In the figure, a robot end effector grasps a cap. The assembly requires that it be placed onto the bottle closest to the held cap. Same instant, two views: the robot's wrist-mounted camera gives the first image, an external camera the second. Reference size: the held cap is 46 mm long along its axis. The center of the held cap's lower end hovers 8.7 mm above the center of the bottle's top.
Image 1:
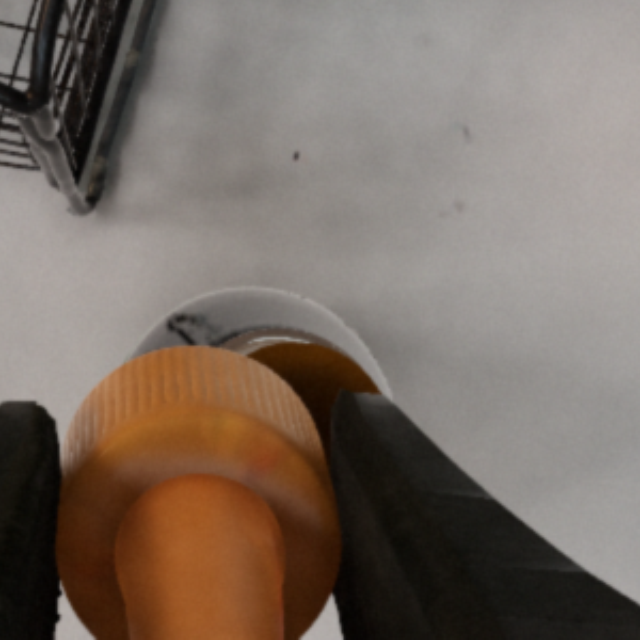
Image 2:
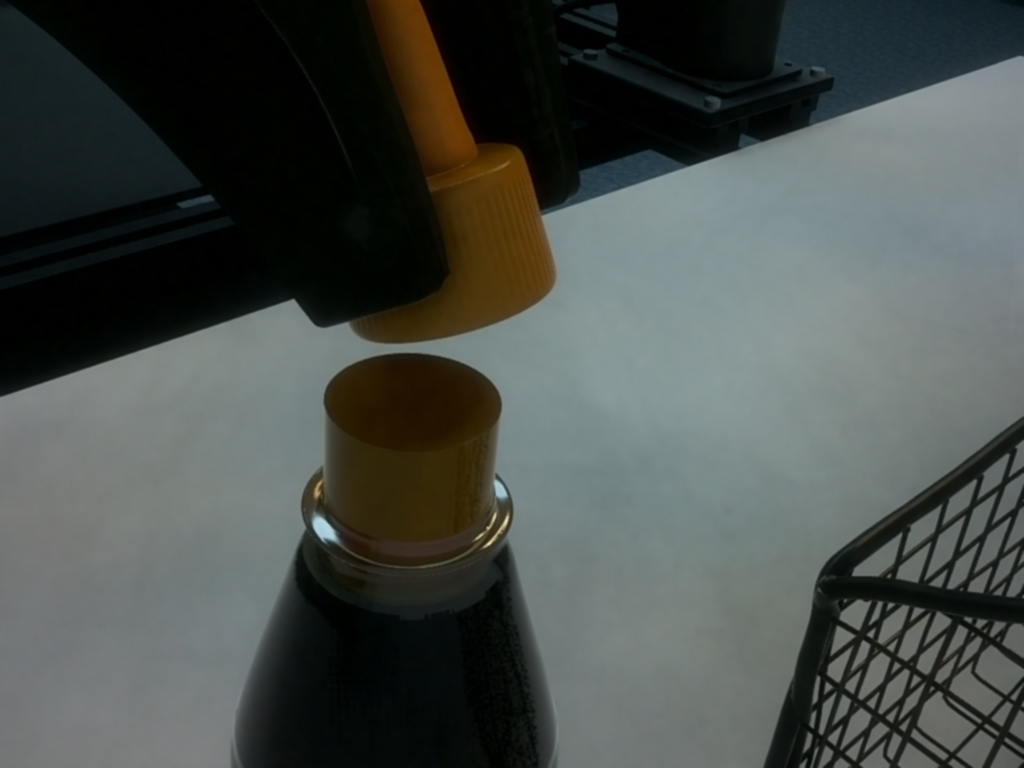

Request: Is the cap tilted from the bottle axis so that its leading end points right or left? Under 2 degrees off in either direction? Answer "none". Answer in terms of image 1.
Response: none

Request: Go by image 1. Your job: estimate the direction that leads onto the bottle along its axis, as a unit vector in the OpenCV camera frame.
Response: [0.00, 0.22, 0.98]

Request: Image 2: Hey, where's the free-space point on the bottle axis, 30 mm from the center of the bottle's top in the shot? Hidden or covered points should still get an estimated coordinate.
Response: (423, 205)

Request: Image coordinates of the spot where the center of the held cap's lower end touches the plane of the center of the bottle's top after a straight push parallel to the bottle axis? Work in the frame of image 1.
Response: (189, 466)

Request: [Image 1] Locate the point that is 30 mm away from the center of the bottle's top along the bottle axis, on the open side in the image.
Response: (335, 447)

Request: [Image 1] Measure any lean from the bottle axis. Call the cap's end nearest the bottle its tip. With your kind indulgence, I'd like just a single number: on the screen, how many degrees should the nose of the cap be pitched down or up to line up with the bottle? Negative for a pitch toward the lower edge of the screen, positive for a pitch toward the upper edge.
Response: -21°

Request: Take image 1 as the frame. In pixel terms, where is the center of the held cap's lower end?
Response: (191, 469)

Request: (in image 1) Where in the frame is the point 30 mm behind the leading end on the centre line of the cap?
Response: (204, 604)

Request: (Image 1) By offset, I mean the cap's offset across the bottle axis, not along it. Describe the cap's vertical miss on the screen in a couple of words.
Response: Too far down

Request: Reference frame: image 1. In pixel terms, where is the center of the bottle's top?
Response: (297, 440)

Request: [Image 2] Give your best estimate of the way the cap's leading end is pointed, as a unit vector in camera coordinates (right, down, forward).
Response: [0.22, 0.90, 0.37]

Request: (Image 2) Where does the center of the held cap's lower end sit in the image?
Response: (453, 301)

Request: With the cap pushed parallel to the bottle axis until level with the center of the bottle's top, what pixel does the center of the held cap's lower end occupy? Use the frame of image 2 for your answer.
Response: (450, 352)

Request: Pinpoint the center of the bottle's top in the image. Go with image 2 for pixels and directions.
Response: (413, 399)

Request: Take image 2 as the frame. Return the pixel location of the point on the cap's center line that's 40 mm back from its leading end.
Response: (382, 27)
